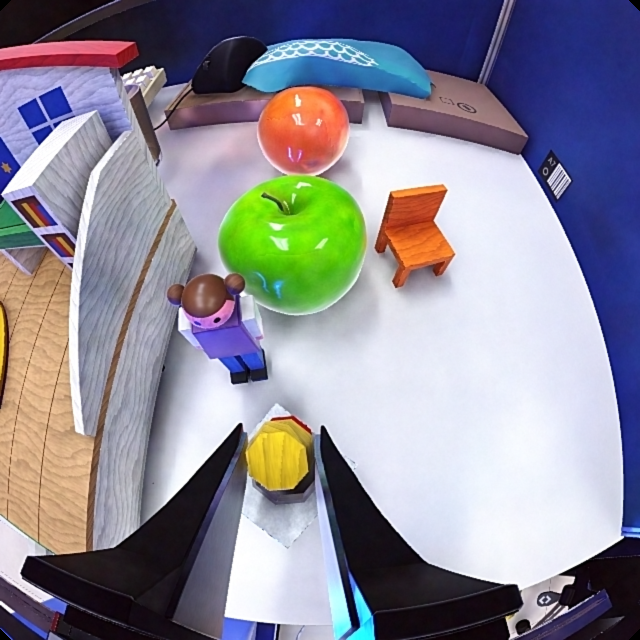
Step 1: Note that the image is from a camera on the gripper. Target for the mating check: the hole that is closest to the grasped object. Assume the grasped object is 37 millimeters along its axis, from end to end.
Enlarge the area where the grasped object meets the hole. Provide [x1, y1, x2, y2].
[200, 340, 410, 550]
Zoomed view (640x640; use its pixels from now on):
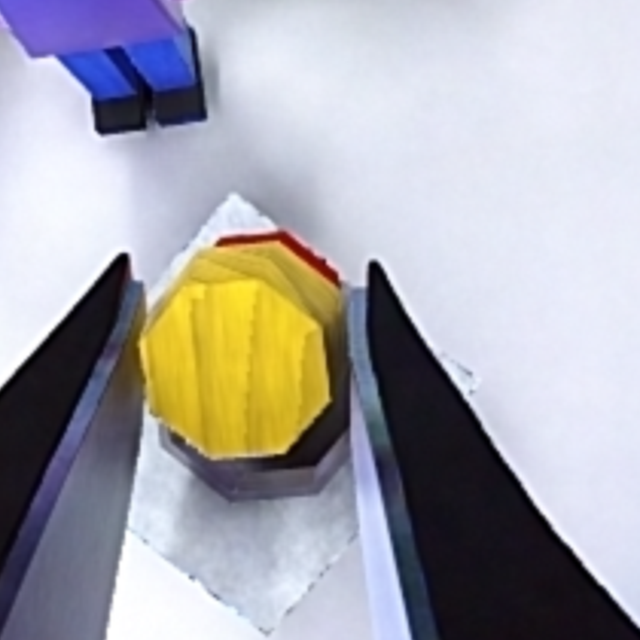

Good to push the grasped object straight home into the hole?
No. Swing the grasped object's rear end 12° up in the image, pivoting on its leading end. Shift the grasped object 13 mm down in the image. Then guide it straight in.
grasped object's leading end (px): [264, 307]
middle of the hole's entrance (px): [261, 397]
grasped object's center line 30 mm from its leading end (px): [241, 356]
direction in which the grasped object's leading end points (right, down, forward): [-0.03, 0.22, 0.98]
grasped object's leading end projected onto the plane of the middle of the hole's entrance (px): [267, 308]
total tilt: 12°
